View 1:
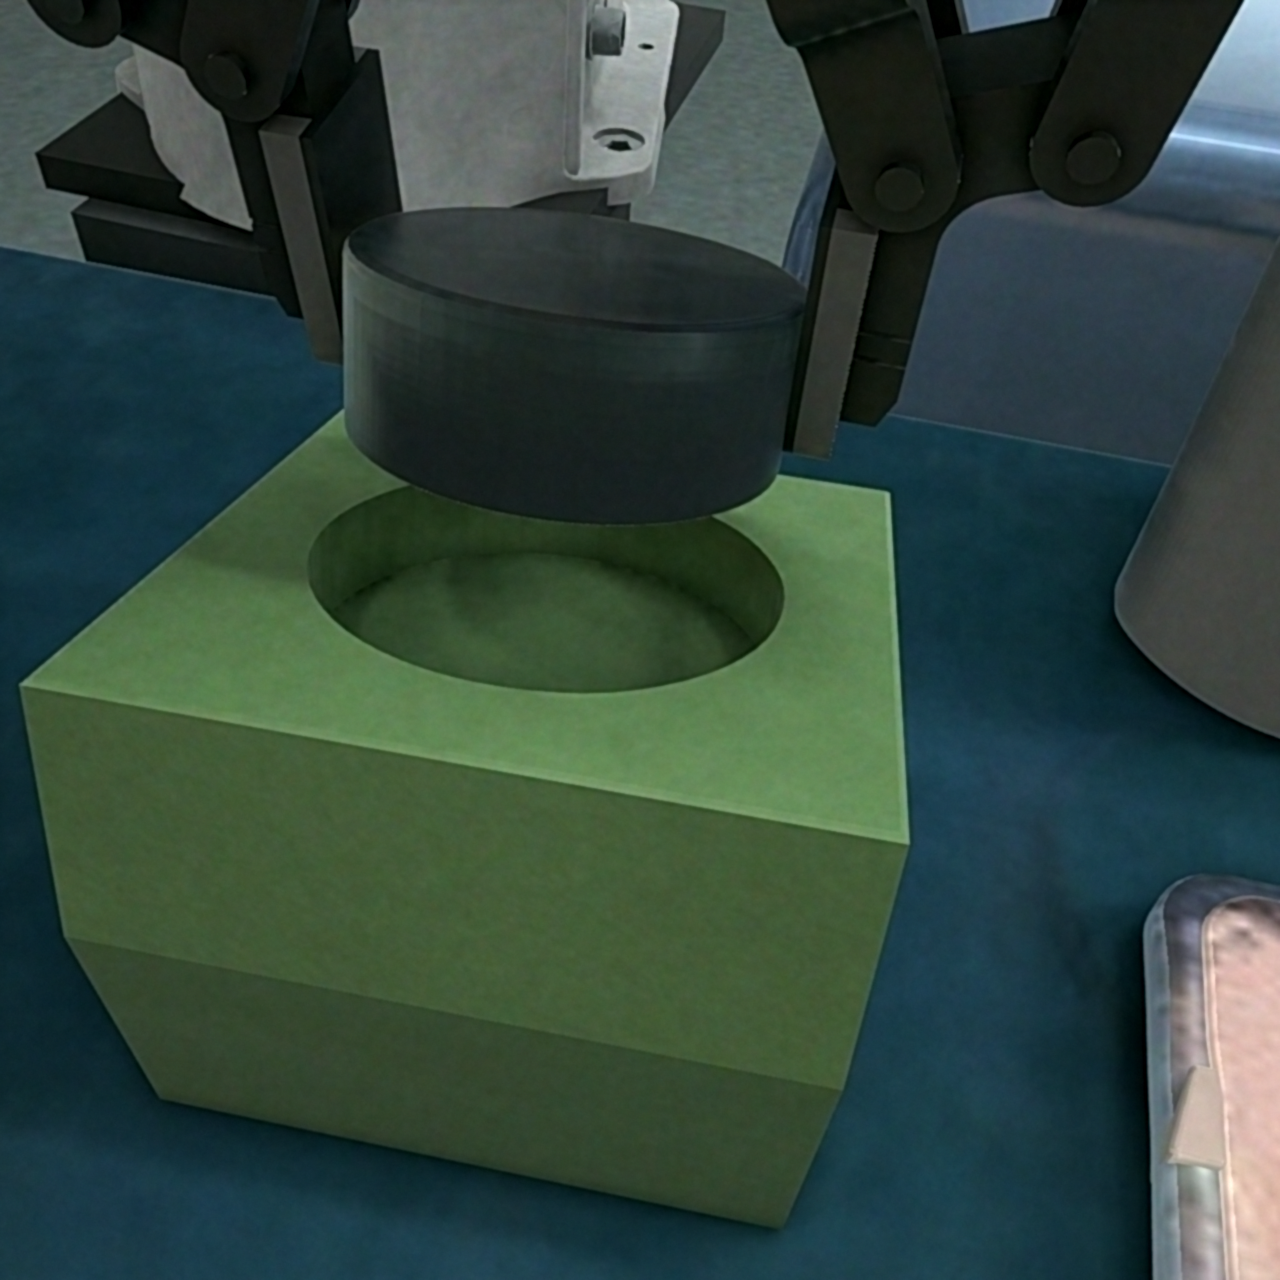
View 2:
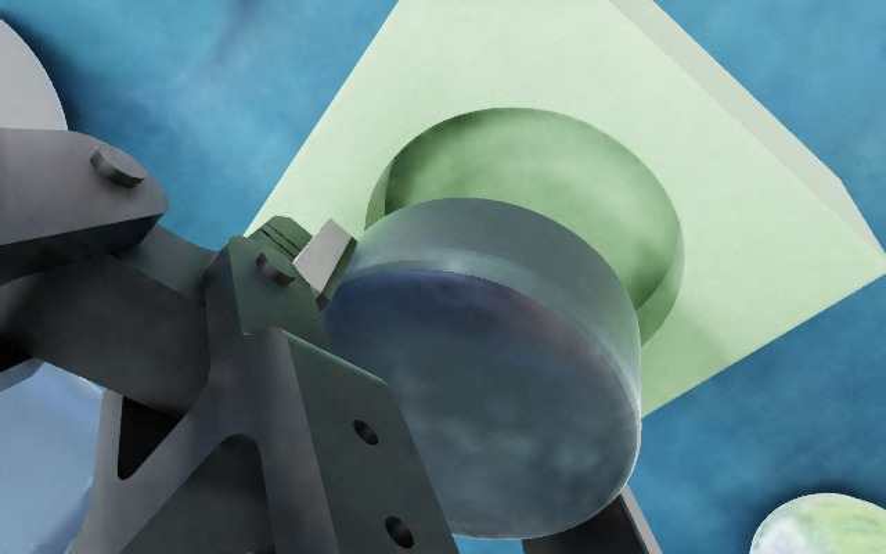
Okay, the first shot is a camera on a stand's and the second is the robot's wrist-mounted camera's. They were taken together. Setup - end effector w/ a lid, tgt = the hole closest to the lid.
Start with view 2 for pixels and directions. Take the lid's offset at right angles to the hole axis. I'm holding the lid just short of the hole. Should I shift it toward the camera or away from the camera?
I should shift it toward the camera.

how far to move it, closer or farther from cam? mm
closer, 7.8 mm

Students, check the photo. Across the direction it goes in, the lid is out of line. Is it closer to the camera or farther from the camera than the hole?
Farther

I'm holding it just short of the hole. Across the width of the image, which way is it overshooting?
To the left.
